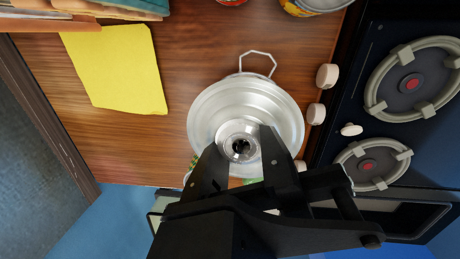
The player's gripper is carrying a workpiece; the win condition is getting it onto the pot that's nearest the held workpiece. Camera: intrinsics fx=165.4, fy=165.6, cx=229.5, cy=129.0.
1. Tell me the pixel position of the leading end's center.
[242, 135]
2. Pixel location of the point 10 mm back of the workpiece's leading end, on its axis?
[241, 142]
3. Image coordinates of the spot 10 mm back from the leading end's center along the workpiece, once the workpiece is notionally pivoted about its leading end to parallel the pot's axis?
[242, 142]
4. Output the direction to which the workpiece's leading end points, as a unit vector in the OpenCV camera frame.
[0.14, -0.50, 0.85]
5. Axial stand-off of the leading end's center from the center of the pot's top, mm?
Can't tell exactly from this far: about 55 to 76 mm. A closer look would settle it.
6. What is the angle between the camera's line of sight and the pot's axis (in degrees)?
25
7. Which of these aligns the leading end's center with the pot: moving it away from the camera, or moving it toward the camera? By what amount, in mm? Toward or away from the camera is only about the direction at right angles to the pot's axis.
15 mm away
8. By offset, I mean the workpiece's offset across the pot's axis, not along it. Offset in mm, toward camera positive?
15 mm
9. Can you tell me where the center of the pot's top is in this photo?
[244, 115]
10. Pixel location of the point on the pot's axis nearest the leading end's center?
[244, 150]
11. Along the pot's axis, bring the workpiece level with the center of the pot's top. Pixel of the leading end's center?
[243, 103]
